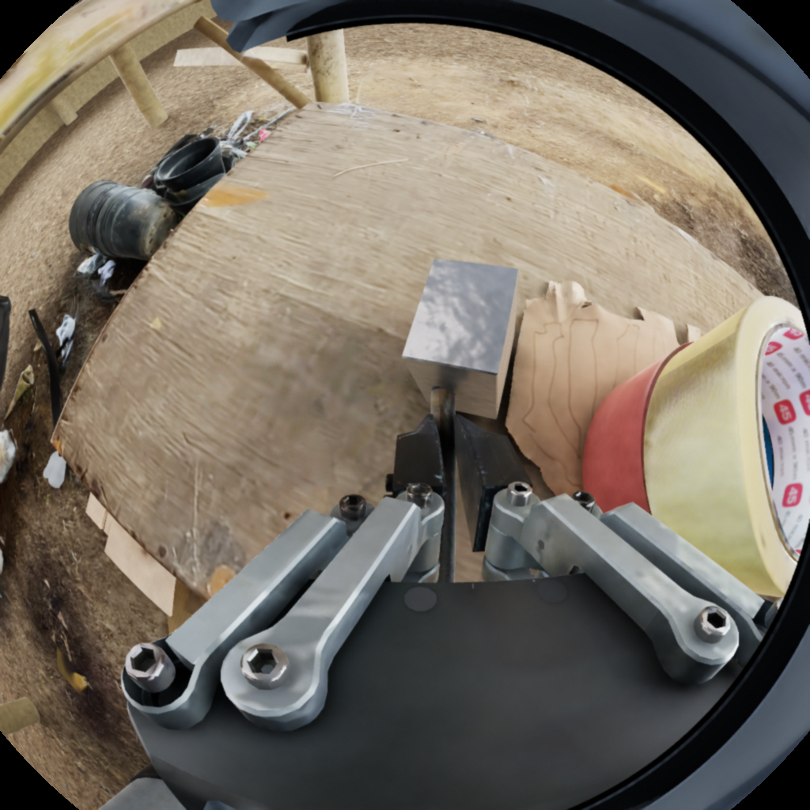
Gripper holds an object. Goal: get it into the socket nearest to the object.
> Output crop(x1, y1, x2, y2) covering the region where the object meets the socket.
crop(360, 350, 470, 460)
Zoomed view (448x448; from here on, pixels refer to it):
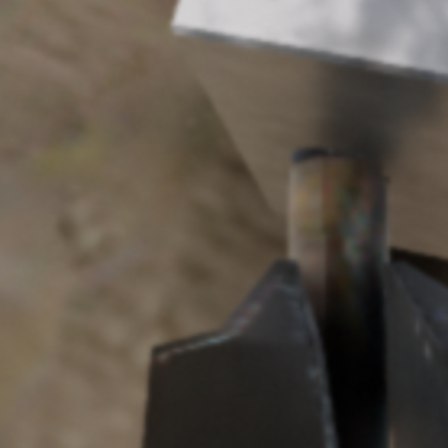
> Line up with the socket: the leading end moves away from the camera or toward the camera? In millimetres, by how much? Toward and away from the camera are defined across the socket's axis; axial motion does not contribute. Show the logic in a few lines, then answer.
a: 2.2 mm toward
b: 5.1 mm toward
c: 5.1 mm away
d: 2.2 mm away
Leading end at [337, 159], socket at [339, 168]
Gap along the axis ≈ 0.8 mm
Pushed straight in, it lands at [340, 151]
Its miss has a component of 16.4 px toward the camera
Scale that way ≈ 3.24 px/mm
Offset = 16.4 / 3.24 = 5.1 mm
Answer: c
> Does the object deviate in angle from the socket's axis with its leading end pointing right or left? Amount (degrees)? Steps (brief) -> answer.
Leading end at [337, 159]
20 mm back along its center line: [339, 369]
If it were straight, that would be at [280, 361]
The difference has a component of 58.8 px right
At about 11.03 px/mm, that's 58.8 / 11.03 = 5.3 mm
Its tail end leans asin(5.3 / 20) = 15° that way, so its leading end points left
Answer: left, 15°
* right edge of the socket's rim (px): [388, 182]
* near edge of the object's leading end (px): [341, 145]
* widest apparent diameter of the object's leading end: 94 px
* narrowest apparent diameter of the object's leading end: 28 px
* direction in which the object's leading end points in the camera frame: [0.02, -0.97, 0.26]
